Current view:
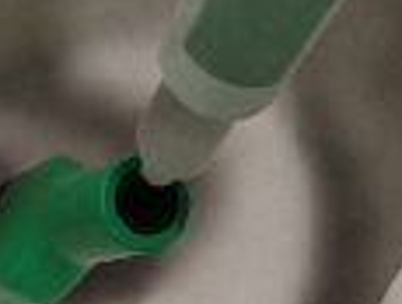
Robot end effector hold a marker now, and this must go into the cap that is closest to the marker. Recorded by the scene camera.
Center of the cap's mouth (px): (147, 200)
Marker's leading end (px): (150, 184)
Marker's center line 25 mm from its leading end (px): (234, 39)
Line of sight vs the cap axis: 26°
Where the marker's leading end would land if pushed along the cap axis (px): (120, 194)
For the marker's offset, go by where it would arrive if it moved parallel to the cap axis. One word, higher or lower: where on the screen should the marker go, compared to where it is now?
lower
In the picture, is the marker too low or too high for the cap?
It's too high in the picture.
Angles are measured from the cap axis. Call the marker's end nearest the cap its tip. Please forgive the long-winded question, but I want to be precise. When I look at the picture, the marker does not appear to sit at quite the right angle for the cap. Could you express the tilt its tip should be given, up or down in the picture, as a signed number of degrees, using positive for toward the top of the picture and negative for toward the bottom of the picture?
+19°
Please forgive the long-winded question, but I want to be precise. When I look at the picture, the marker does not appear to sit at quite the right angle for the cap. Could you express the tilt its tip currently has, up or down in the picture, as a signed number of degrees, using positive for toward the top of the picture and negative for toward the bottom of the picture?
-19°
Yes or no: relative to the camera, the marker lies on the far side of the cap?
No
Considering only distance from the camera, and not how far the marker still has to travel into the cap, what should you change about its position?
Move it farther from the camera
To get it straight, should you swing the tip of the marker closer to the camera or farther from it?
closer
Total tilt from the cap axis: 19°
